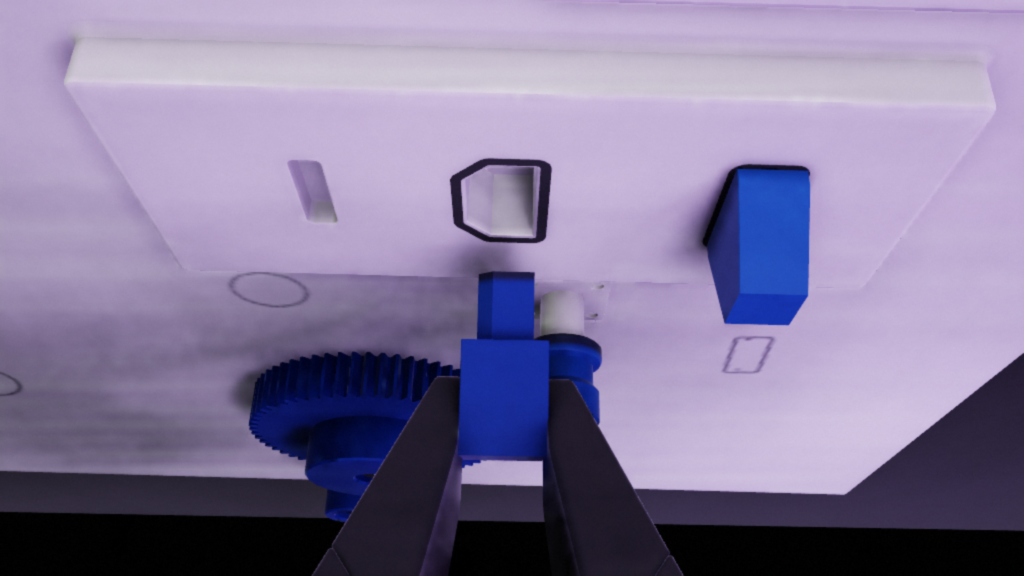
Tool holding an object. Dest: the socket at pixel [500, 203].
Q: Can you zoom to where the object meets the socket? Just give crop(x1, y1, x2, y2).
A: crop(240, 40, 680, 480)
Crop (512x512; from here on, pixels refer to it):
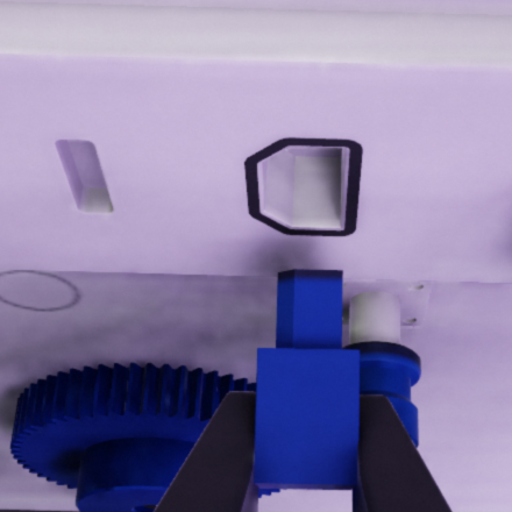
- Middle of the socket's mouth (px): [302, 189]
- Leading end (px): [309, 284]
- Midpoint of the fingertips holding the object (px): [317, 406]
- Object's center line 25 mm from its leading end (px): [305, 478]
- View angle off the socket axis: 58°
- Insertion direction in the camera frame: [0.03, -0.89, 0.46]
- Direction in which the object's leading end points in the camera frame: [0.02, -0.98, 0.21]
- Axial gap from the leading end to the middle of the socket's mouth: 8.4 mm
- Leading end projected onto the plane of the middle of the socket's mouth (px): [311, 228]
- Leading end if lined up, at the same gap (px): [300, 247]
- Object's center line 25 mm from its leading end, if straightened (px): [303, 469]
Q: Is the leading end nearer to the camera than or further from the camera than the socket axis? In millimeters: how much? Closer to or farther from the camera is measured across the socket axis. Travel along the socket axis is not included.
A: Further, 9.5 mm
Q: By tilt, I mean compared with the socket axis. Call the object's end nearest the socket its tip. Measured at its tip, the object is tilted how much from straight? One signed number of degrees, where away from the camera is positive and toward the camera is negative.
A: -15°
